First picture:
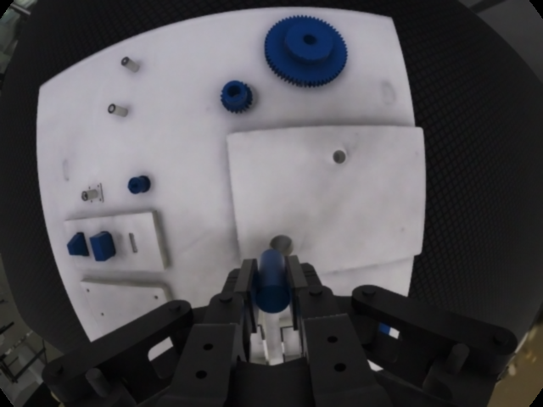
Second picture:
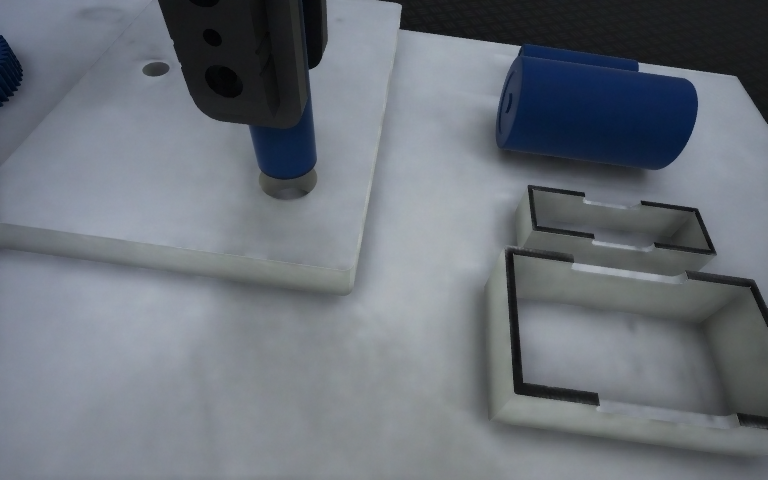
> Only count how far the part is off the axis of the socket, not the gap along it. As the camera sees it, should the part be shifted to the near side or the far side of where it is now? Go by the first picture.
the near side
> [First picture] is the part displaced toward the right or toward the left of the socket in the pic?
toward the left
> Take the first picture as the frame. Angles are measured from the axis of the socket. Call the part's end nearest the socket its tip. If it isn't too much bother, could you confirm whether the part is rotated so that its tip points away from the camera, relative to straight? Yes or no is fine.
Yes
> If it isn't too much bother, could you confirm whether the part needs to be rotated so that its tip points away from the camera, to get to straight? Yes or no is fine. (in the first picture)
No
